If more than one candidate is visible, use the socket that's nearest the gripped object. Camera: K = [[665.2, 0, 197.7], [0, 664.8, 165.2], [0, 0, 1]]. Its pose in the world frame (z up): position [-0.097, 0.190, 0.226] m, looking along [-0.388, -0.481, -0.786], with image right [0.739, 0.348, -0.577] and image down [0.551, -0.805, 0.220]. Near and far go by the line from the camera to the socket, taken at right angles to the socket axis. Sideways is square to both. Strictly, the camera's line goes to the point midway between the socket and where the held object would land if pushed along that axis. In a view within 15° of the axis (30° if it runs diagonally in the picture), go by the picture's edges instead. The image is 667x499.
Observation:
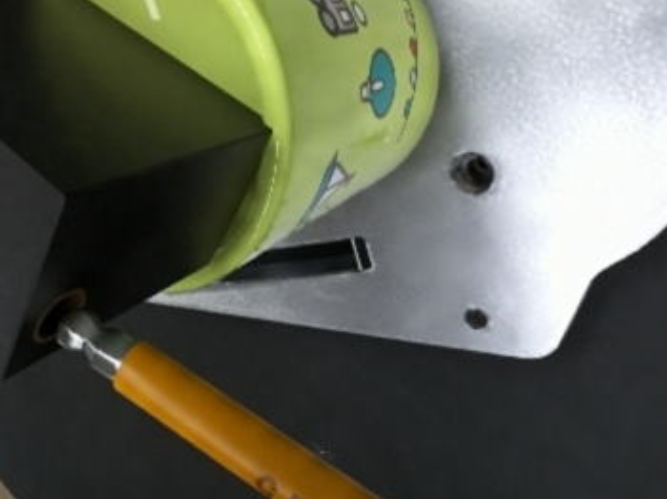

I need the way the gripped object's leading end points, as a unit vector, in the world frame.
[-0.99, -0.07, 0.14]
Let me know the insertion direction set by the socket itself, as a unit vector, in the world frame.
[-1.00, 0.00, 0.00]
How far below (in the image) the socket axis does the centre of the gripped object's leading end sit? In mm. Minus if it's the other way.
-0.1
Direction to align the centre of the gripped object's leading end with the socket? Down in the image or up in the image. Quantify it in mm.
0.1 mm down
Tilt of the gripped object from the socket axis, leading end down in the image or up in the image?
down
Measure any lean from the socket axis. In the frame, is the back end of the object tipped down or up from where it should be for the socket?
up
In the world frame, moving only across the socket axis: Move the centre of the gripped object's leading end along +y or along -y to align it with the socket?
-y
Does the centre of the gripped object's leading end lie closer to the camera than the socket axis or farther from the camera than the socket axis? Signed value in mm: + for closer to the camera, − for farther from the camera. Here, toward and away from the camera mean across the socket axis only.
1.6
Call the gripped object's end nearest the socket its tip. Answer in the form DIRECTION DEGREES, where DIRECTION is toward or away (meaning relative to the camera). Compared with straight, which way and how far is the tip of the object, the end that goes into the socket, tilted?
toward 2
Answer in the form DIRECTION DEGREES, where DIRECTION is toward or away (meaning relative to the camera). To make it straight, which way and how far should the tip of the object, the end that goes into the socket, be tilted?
away 2
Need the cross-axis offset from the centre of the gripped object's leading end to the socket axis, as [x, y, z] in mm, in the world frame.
[0.0, -1.3, -1.0]
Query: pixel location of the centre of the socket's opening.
[60, 315]
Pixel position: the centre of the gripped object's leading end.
[66, 321]
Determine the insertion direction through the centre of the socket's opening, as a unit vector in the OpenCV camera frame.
[-0.74, -0.55, 0.39]
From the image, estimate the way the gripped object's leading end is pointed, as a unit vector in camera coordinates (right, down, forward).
[-0.83, -0.46, 0.31]
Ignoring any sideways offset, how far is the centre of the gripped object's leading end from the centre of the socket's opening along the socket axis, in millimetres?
2.0 mm
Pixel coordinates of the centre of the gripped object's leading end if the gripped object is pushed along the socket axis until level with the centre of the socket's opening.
[57, 312]
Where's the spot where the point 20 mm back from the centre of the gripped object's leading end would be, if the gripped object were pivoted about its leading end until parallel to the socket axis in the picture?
[163, 414]
